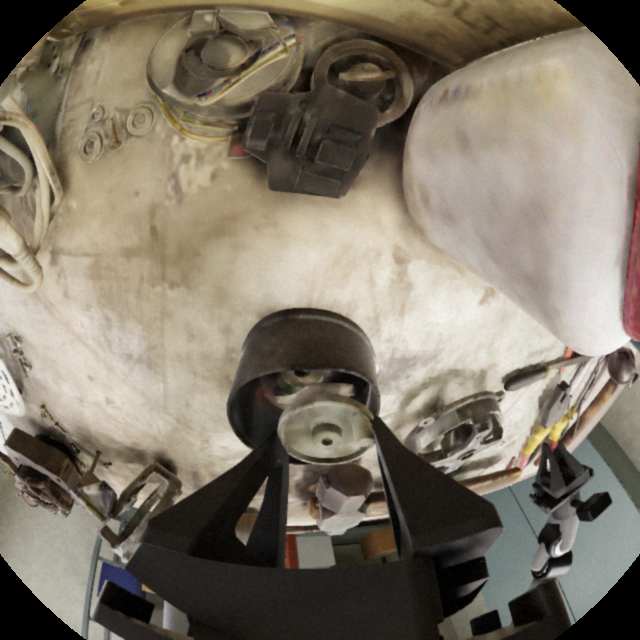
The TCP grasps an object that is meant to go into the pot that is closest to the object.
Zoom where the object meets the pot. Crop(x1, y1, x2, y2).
crop(160, 240, 500, 580)
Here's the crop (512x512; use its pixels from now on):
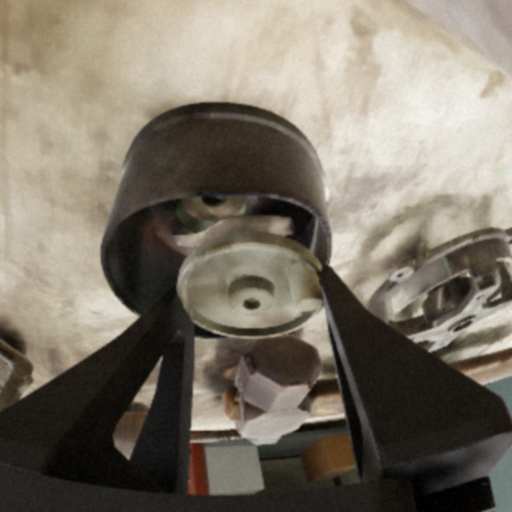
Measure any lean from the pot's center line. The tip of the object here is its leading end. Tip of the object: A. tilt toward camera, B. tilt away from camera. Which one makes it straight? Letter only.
A
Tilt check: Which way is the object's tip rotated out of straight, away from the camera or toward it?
The tip is rotated 4.9° away from the camera.
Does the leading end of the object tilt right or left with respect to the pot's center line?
Right
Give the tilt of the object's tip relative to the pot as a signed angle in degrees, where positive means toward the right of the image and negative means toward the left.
+9.7°
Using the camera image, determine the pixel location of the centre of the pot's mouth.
(217, 279)
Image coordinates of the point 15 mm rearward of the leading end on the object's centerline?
(250, 323)
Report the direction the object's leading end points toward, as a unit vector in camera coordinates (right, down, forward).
[0.04, -0.43, 0.90]
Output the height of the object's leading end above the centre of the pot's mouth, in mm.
4 mm
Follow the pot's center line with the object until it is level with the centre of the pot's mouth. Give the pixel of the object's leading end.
(249, 274)
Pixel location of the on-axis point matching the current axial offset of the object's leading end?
(218, 289)
